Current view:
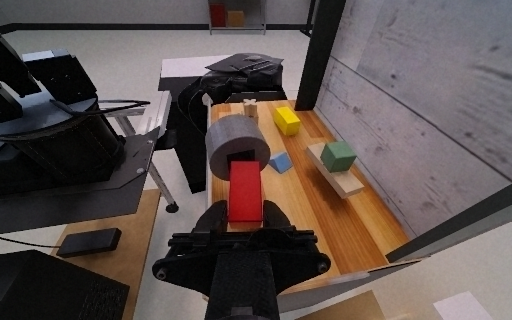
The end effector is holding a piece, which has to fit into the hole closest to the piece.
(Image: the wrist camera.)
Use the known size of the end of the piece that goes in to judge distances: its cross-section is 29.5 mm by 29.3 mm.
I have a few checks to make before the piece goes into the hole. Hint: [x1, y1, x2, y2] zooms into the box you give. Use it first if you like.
[190, 120, 320, 250]
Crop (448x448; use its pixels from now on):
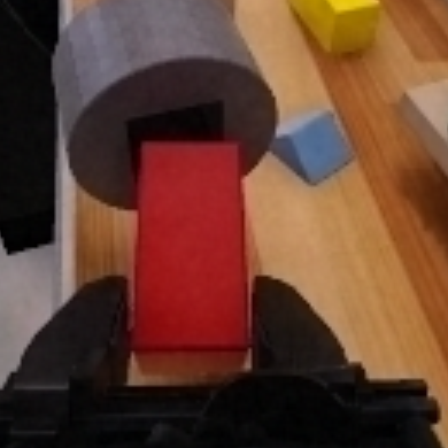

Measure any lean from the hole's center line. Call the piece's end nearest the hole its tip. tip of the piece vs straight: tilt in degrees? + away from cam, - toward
-9°

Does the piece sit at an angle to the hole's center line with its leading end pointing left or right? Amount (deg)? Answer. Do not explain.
17° right

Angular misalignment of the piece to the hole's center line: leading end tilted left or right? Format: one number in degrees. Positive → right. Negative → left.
17

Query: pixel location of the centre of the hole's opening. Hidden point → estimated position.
(177,144)

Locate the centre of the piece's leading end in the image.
(191,165)

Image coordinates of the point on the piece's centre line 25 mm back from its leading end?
(191,239)

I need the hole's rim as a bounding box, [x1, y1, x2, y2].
[125, 99, 223, 185]

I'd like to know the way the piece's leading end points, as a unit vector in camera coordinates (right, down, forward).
[-0.03, -0.85, 0.53]

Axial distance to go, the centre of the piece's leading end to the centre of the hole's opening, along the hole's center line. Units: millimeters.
7 mm

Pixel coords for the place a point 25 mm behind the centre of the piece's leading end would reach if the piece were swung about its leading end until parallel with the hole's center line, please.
(213,227)

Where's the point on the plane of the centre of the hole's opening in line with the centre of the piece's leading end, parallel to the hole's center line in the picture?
(186,149)
